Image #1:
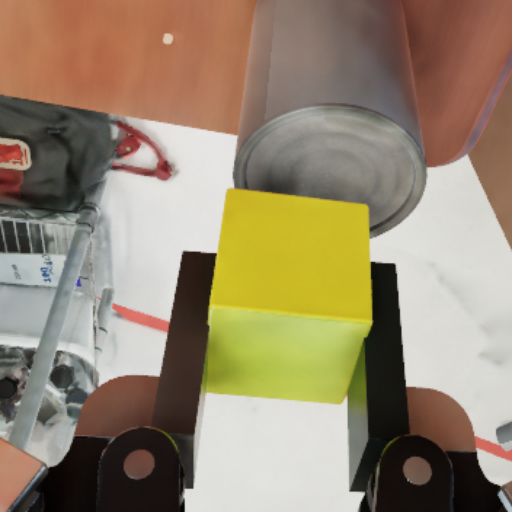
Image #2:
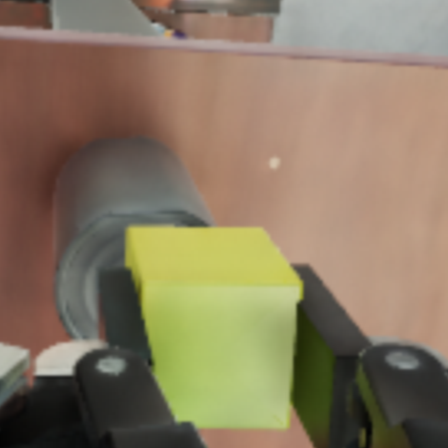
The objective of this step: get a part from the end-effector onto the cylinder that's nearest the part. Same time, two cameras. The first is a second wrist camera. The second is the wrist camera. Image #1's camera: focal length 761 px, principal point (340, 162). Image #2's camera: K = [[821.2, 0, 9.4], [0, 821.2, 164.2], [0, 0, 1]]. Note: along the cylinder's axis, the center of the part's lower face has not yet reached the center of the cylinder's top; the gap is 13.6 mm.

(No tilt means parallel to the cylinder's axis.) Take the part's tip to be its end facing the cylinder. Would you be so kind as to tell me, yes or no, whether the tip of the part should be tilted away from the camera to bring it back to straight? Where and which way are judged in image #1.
Yes
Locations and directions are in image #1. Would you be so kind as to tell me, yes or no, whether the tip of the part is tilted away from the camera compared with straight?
No
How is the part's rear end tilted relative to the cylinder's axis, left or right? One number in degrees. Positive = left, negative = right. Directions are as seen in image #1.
1
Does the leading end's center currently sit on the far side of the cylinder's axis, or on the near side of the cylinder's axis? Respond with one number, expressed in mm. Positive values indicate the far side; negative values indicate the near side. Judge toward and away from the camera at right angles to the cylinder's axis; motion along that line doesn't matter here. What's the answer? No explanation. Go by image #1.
5.5
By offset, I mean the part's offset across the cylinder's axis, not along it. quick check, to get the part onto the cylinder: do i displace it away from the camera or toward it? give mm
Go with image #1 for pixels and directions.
toward the camera, 5.5 mm
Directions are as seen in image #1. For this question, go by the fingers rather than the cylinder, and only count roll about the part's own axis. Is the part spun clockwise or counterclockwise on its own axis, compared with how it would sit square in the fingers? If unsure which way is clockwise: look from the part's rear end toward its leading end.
clockwise
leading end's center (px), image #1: (289, 241)
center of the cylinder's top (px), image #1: (330, 179)
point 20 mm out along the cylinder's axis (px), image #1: (330, 248)
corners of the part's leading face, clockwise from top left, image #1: (226, 185), (369, 202), (342, 290), (217, 276)
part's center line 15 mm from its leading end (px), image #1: (285, 299)
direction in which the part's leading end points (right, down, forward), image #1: [0.00, -0.70, 0.71]
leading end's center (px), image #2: (190, 291)
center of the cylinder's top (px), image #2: (145, 290)
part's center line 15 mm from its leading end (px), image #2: (203, 323)
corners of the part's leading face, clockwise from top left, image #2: (126, 225), (263, 226), (252, 355), (121, 353)
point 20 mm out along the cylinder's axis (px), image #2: (156, 332)
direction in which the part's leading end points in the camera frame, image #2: [0.04, -0.27, 0.96]
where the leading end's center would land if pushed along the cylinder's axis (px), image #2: (181, 265)
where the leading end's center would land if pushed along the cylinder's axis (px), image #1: (291, 196)
